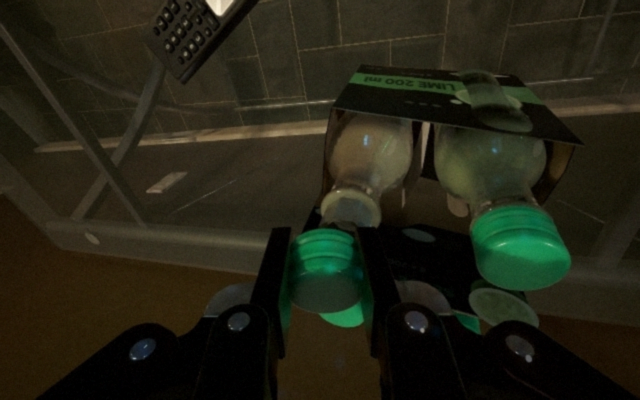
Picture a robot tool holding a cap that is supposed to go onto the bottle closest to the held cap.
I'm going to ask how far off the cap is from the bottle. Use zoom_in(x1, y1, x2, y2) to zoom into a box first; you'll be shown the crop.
zoom_in(270, 180, 420, 330)
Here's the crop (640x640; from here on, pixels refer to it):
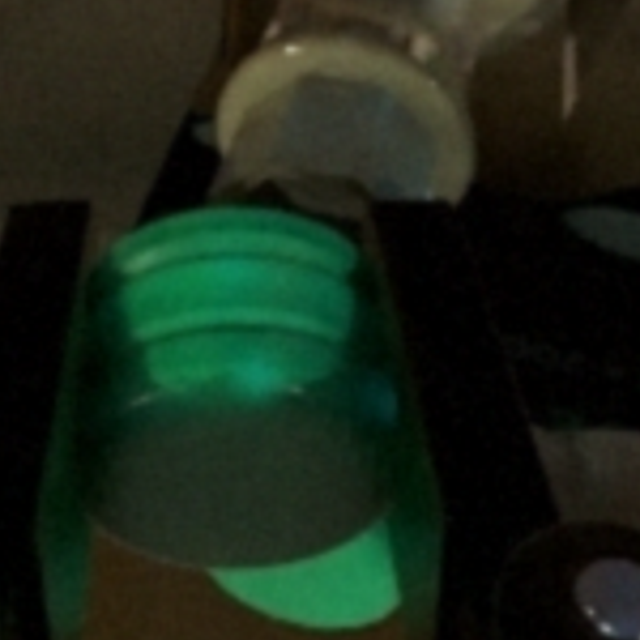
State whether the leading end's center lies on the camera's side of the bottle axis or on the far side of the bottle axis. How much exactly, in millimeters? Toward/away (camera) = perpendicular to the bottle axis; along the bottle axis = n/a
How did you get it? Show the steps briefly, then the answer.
Leading end at x=232, y=310, bottle at x=308, y=249
Gap along the axis ≈ 10.9 mm
Pushed straight on, it lands at x=264, y=222
Its miss has a component of 11.3 px towards the camera
Scale that way ≈ 7.58 px/mm
Offset = 11.3 / 7.58 = 1.5 mm
Final answer: 1.5 mm to the camera's side
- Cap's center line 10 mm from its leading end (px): x=233, y=411
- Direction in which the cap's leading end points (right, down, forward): [0.01, -0.64, 0.77]
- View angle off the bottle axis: 47 deg
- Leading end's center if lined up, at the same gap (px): x=279, y=339
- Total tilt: 16 deg
